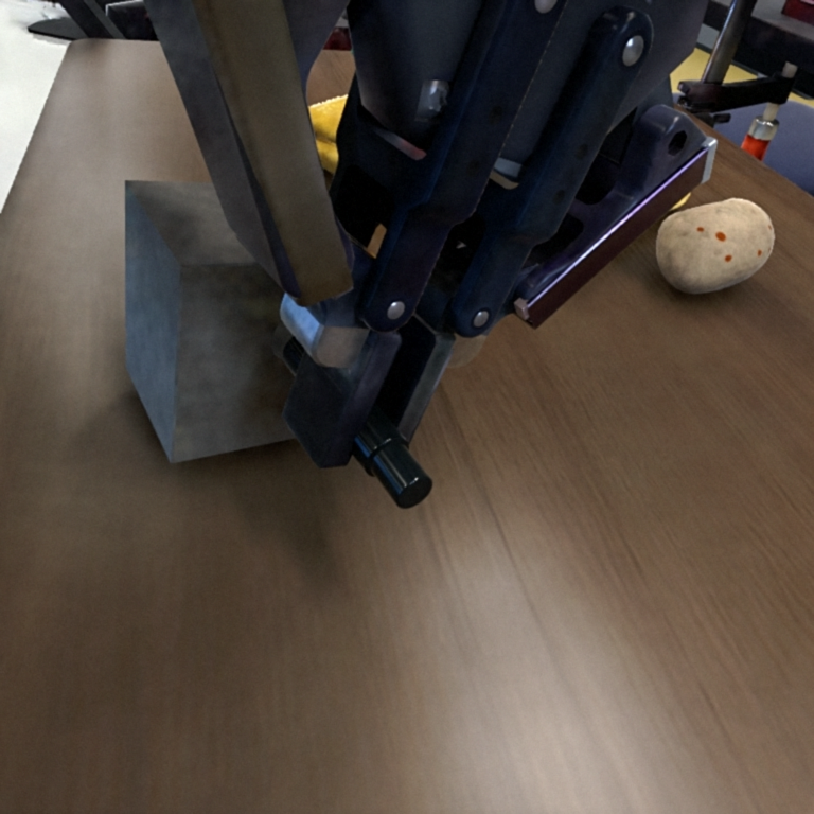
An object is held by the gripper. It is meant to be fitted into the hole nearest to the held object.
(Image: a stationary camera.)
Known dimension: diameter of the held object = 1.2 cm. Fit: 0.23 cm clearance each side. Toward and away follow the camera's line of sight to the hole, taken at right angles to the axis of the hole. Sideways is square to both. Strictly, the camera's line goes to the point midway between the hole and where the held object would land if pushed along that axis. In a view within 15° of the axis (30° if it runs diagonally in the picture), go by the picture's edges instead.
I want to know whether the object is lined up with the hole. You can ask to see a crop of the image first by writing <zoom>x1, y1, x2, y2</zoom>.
<zoom>250, 270, 430, 450</zoom>
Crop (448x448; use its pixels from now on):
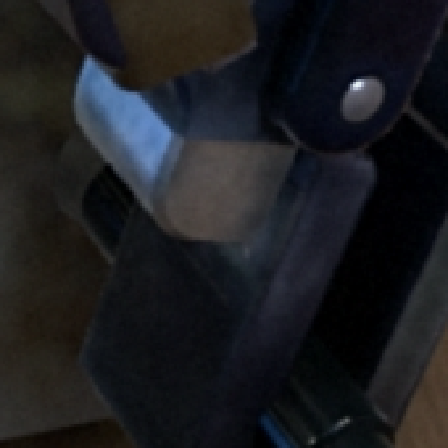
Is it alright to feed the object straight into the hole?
Yes. It's lined up and straight, so slide it straight in.
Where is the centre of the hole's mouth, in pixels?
[123, 165]
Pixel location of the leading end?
[130, 196]
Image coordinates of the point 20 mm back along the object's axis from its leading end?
[217, 307]
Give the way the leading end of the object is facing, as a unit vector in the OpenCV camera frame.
[-0.53, -0.61, 0.58]
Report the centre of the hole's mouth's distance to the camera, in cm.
18.4 cm
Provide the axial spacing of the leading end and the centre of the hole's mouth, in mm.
5.1
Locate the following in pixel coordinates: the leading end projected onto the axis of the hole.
[143, 191]
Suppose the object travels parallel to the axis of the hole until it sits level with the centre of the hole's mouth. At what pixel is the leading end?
[110, 170]
